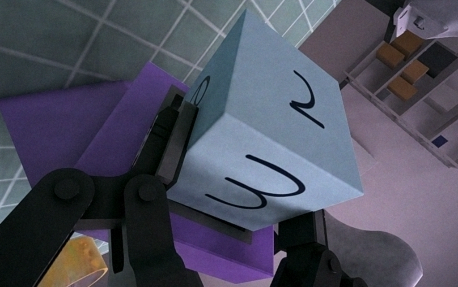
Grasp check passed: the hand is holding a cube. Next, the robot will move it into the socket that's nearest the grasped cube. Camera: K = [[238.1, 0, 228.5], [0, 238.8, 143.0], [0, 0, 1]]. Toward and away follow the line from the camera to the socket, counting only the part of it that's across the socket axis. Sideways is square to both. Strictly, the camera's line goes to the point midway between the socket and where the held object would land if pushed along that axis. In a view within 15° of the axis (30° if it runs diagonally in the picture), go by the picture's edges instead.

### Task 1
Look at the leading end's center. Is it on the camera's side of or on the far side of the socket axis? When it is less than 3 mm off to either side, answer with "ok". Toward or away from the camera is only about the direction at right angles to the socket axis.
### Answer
ok
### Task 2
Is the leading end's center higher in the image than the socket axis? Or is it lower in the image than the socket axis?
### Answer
Lower
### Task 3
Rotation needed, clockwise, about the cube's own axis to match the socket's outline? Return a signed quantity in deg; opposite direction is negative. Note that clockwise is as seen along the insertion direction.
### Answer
1.5
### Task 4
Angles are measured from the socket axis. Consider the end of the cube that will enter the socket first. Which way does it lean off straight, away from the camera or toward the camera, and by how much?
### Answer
Away from the camera, 4.2°
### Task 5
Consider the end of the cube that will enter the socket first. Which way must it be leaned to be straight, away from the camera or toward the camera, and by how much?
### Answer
Toward the camera, 4.2°
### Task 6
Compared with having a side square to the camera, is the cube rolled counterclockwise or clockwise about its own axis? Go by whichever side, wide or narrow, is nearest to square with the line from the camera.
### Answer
Counterclockwise
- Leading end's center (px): [216, 159]
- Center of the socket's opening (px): [207, 157]
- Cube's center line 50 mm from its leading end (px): [270, 115]
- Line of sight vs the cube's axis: 41.0°
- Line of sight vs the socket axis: 43.9°
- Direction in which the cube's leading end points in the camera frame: [-0.55, 0.46, 0.70]
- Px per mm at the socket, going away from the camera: 1.2
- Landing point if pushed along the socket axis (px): [213, 161]
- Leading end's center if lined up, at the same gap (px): [211, 154]
